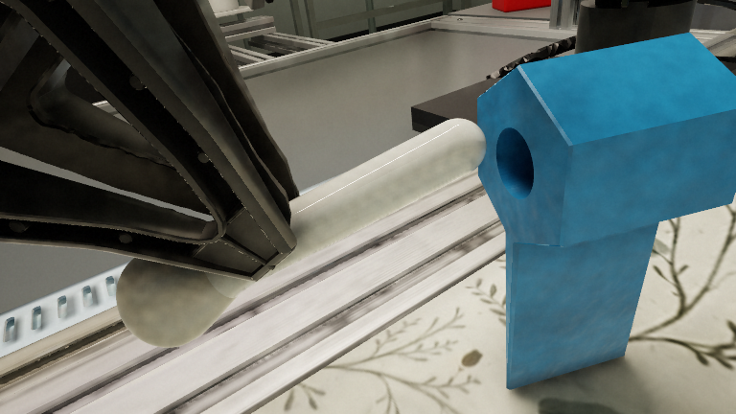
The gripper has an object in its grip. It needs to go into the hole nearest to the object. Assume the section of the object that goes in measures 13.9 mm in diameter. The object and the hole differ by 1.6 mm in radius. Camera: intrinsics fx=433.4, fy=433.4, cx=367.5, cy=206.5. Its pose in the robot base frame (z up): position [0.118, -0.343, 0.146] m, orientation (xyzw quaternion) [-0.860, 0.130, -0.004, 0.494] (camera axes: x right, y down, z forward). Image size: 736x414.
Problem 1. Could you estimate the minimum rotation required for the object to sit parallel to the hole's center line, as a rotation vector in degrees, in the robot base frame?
[0, 21, 7]

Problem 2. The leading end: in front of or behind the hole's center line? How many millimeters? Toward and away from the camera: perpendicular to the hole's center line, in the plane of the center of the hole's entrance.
In front, 1.1 mm

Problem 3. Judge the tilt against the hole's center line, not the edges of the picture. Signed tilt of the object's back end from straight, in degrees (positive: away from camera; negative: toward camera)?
+17°

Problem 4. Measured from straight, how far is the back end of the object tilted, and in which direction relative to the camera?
17°, away from the camera

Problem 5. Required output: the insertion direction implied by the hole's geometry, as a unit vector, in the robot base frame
[1.00, 0.00, 0.00]

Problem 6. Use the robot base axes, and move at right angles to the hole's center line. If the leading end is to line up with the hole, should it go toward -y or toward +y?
-y
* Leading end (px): (483, 133)
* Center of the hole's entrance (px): (513, 163)
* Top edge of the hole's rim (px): (506, 127)
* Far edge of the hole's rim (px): (497, 165)
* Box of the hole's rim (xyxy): [496, 127, 533, 199]
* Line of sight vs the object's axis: 82°
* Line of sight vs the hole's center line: 63°
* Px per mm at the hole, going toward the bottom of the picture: 4.2
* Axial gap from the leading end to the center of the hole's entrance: 6.4 mm
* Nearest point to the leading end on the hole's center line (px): (488, 169)
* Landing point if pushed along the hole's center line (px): (509, 128)
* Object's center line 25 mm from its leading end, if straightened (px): (378, 155)
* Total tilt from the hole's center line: 23°
